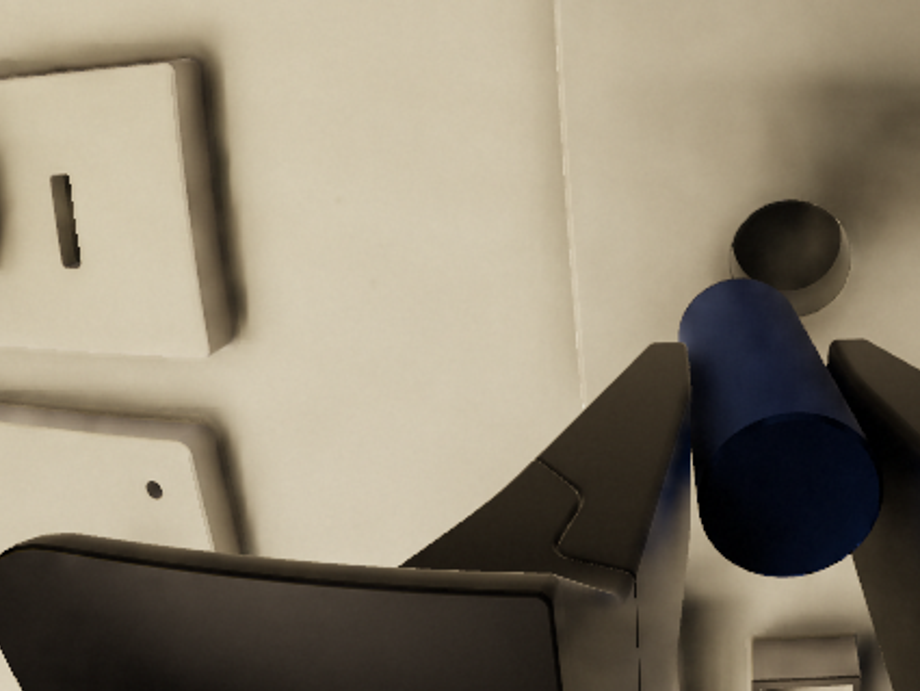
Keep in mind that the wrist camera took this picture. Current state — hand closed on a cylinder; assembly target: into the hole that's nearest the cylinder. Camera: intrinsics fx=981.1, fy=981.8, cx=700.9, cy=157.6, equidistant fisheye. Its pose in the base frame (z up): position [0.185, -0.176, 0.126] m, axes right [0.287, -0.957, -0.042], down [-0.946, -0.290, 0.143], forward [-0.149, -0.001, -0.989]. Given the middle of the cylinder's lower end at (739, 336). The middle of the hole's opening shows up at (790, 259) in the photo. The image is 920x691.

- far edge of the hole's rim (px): (794, 317)
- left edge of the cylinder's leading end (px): (678, 342)
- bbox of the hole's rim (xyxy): [730, 200, 850, 317]
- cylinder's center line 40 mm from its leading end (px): (779, 458)
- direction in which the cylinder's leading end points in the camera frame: [-0.06, -0.12, 0.99]
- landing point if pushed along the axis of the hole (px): (739, 319)
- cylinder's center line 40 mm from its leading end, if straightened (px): (736, 468)
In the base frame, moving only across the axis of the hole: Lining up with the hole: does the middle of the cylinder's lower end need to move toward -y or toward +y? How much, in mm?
-y, 4.2 mm
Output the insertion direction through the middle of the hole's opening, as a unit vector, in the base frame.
[0.00, 0.00, -1.00]
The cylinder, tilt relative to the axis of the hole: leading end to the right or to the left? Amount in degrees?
left, 6°
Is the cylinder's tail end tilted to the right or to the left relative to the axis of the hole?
right
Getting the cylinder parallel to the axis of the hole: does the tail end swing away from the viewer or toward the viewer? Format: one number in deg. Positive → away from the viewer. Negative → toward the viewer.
1
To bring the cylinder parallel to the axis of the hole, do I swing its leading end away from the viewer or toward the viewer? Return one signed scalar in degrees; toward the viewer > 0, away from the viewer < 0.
1
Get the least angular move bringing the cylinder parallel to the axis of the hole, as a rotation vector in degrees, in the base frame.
[-5, -3, 0]
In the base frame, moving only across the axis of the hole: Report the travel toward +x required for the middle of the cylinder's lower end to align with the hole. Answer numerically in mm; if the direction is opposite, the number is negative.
10.5
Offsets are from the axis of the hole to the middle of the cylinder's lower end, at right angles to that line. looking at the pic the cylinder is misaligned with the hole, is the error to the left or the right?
to the left
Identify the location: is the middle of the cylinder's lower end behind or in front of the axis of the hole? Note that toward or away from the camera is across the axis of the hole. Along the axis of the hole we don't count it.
behind
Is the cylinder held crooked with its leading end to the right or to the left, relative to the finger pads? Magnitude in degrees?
left, 1°
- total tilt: 6°
